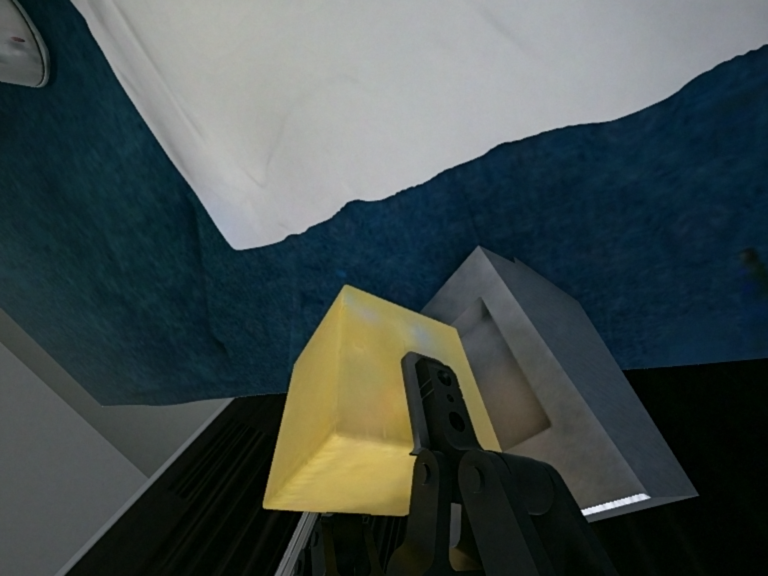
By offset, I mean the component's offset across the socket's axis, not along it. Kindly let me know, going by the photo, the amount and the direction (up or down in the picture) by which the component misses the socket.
Down, 18 mm

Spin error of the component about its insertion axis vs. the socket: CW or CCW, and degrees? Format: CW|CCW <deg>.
CCW 2

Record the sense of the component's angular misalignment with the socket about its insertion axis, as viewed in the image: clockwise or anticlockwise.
anticlockwise

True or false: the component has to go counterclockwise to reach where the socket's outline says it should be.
False.

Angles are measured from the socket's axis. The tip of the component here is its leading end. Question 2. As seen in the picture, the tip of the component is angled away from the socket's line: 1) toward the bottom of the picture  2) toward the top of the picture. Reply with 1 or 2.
1
